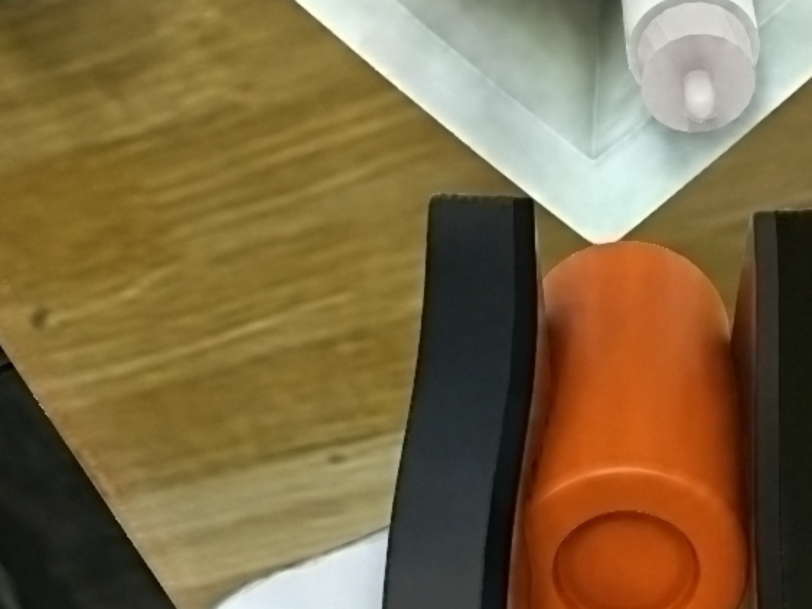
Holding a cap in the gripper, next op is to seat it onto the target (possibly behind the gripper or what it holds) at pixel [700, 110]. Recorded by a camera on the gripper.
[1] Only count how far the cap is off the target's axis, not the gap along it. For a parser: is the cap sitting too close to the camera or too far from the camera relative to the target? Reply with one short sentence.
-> It is too close to the camera.
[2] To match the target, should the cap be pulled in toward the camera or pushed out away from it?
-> Pushed out
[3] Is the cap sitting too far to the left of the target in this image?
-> Yes
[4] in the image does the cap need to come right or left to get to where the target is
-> right
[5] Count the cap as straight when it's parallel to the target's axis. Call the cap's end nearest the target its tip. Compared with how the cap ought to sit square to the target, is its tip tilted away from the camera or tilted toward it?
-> Away from the camera
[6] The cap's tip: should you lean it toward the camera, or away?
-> toward
